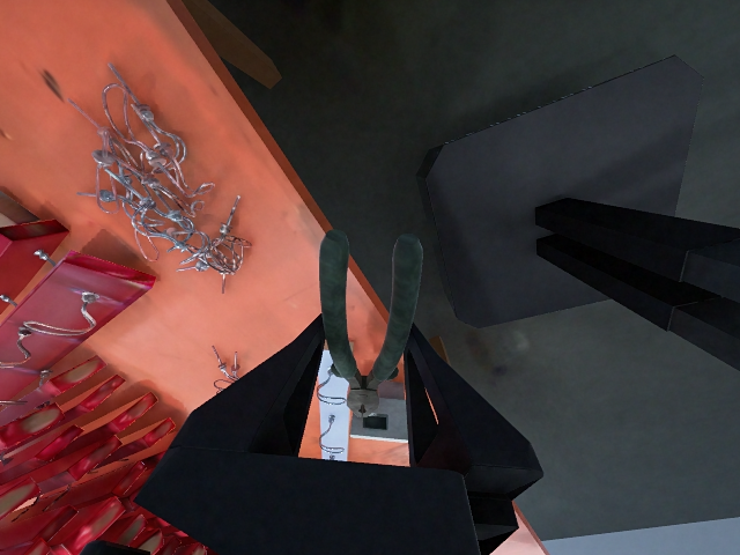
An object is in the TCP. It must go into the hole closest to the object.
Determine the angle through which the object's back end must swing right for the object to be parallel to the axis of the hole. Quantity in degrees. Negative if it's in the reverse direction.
0
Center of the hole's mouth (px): (375,421)
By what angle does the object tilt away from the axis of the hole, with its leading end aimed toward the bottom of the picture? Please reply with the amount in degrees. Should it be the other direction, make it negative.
+11
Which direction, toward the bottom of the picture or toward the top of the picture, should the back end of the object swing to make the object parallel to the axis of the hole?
Down
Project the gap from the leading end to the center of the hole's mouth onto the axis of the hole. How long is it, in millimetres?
Can't tell exactly when looking along the axis: probably 4 to 29 mm. A look from the side would settle it.
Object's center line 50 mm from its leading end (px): (363,386)
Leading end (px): (362,414)
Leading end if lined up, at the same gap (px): (376,418)
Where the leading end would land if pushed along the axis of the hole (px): (361,417)
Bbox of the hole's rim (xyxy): [362, 412, 388, 430]
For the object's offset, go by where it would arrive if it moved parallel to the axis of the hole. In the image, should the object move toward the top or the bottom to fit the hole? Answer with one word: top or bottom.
bottom
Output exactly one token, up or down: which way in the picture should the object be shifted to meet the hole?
down
